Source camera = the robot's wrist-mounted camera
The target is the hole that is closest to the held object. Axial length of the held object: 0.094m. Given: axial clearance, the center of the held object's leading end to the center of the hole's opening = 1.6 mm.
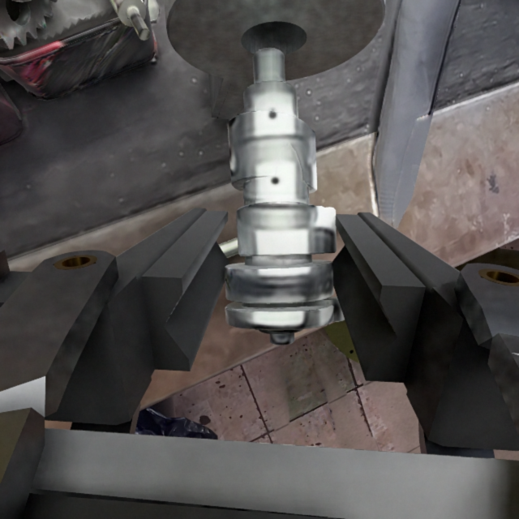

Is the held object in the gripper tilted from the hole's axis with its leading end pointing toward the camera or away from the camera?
Away

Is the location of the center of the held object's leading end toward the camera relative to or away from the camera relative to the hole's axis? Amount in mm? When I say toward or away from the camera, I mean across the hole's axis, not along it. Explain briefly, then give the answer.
Leading end at (268, 55), hole at (273, 40)
Gap along the axis ≈ 1.6 mm
Pushed straight in, it lands at (268, 50)
Its miss has a component of 9.4 px away from the camera
Scale that way ≈ 1.71 px/mm
Offset = 9.4 / 1.71 = 5.5 mm
Answer: Away, 5.5 mm
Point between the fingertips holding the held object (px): (279, 242)
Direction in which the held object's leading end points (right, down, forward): [-0.04, -1.00, -0.07]
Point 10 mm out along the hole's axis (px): (275, 76)
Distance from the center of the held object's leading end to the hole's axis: 5.8 mm
